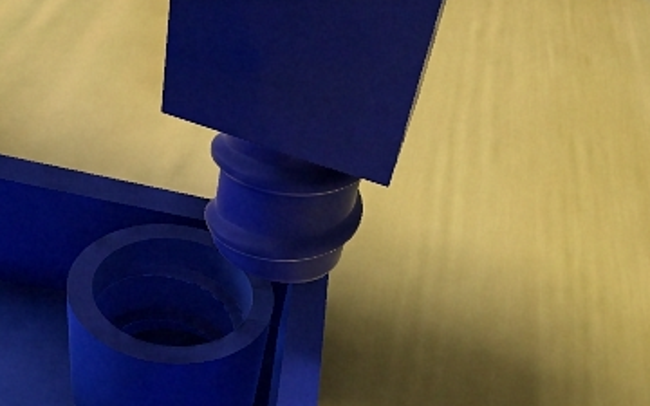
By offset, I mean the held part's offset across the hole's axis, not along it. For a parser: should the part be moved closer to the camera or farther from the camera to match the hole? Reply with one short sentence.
It should be moved closer to the camera.
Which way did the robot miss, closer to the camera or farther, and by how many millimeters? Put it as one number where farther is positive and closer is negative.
+1 mm
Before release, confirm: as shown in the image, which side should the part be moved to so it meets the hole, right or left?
Left
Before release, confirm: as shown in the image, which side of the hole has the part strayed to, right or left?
Right
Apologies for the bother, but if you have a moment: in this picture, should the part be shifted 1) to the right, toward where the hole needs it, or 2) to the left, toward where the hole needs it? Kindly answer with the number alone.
2
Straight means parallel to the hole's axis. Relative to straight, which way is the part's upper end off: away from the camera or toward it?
Its upper end is off away from the camera.
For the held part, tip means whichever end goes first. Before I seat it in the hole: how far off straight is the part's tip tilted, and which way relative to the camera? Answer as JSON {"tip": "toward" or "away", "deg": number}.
{"tip": "toward", "deg": 6.6}
